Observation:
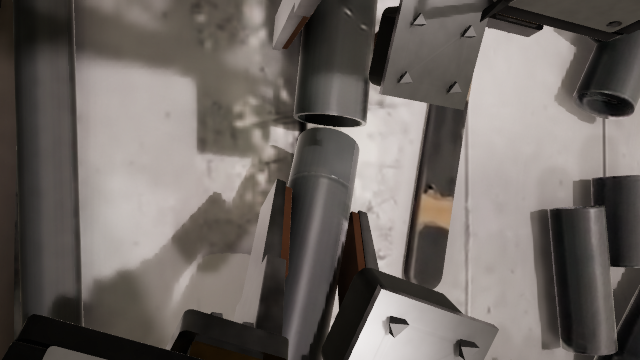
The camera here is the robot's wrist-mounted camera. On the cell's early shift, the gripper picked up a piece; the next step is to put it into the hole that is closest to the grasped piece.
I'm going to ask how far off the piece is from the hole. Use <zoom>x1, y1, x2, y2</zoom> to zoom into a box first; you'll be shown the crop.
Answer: <zoom>170, 50, 470, 350</zoom>
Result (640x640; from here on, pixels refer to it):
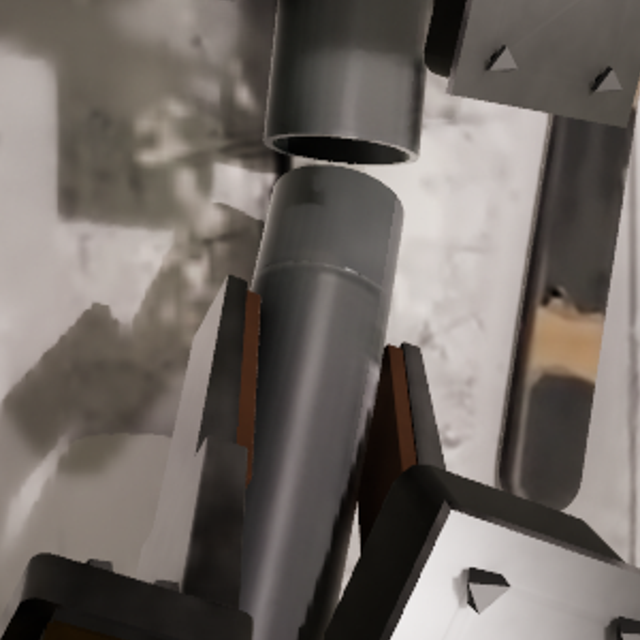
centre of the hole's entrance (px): [341, 148]
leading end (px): [338, 205]
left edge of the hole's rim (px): [271, 141]
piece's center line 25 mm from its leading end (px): [314, 313]
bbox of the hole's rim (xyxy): [272, 134, 410, 162]
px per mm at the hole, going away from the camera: 0.8
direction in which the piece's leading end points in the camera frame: [0.19, -0.84, 0.50]
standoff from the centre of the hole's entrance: 13 mm
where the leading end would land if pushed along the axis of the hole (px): [345, 139]
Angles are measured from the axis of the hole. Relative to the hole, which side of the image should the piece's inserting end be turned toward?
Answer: Left
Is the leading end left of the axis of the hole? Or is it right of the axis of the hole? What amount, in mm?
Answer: 1 mm right
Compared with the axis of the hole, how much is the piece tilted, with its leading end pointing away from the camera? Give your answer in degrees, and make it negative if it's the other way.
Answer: 27.0
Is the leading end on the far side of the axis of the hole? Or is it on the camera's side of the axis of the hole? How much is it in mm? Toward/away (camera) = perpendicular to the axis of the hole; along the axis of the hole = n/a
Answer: Unclear from this view: somewhere between 13 mm to the camera's side and 1 mm to the camera's side. I'd look again from closer, or from another side.
